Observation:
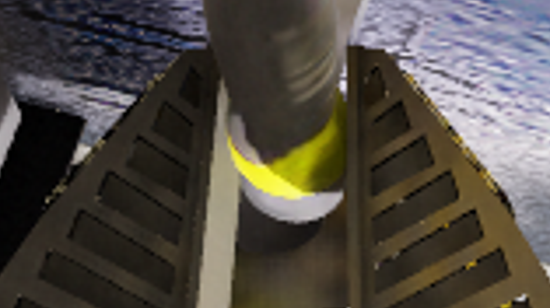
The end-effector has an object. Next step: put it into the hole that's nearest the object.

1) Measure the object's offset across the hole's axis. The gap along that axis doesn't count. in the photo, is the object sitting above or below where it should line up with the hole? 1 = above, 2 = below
1
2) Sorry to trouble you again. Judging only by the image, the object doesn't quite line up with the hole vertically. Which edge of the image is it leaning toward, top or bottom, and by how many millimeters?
Top, 2 mm
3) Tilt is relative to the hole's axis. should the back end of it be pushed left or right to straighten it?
right
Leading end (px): [294, 171]
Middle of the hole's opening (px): [266, 190]
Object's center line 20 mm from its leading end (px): [287, 120]
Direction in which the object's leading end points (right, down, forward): [-0.02, 0.52, 0.86]
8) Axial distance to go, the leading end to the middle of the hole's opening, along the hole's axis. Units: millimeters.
Hard to tell from nearly end-on: roughly 0 to 8 mm. A side view would help.
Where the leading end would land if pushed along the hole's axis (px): [294, 173]
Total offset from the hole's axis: 4 mm
